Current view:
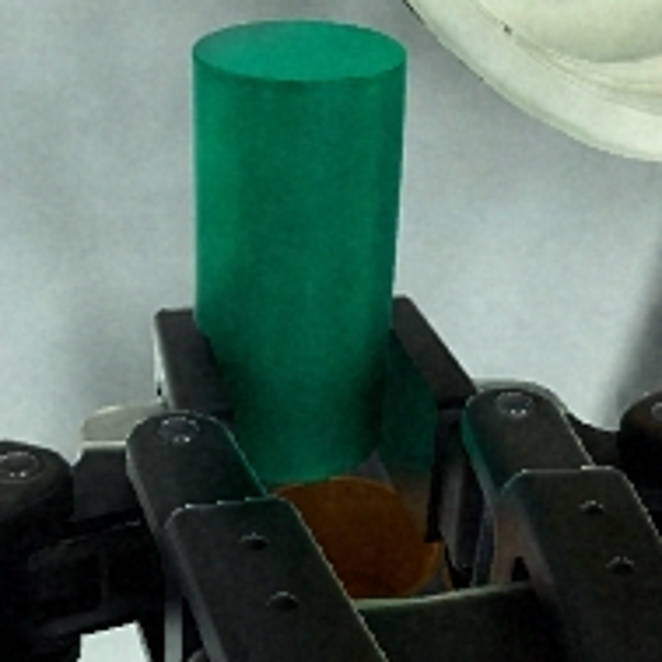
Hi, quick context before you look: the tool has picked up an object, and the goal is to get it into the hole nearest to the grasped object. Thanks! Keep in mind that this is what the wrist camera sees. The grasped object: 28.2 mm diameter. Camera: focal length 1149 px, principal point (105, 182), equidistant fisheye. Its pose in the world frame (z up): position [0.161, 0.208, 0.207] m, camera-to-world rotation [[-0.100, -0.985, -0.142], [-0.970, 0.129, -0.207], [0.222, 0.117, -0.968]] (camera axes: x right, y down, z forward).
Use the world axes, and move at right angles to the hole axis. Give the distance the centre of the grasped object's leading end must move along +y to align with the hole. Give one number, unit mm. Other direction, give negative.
-6

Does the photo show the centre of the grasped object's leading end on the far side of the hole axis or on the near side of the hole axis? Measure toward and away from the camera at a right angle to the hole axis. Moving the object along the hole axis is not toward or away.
Far side

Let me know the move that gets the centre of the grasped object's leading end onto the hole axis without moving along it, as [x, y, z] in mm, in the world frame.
[-2.9, -5.7, 10.2]

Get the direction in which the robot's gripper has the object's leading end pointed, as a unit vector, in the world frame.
[-0.97, -0.01, -0.26]

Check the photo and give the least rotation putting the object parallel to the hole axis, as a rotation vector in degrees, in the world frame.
[0, -1, 0]

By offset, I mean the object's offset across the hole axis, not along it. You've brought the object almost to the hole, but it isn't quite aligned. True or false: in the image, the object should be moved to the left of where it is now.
False

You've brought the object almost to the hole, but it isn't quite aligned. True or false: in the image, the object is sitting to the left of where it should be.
True

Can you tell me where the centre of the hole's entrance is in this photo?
(342, 538)

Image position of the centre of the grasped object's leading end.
(288, 428)

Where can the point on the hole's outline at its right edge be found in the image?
(436, 544)

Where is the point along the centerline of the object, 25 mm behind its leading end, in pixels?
(293, 283)

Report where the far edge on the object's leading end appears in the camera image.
(294, 378)

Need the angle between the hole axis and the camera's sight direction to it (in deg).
48.7 deg

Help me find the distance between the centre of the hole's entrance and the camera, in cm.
18.0 cm

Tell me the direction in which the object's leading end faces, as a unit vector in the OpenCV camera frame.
[0.04, 0.92, 0.39]

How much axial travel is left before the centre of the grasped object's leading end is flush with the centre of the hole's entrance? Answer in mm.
15 mm

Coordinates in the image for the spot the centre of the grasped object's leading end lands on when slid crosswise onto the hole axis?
(351, 461)

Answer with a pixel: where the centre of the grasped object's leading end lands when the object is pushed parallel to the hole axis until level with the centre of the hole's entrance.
(283, 505)
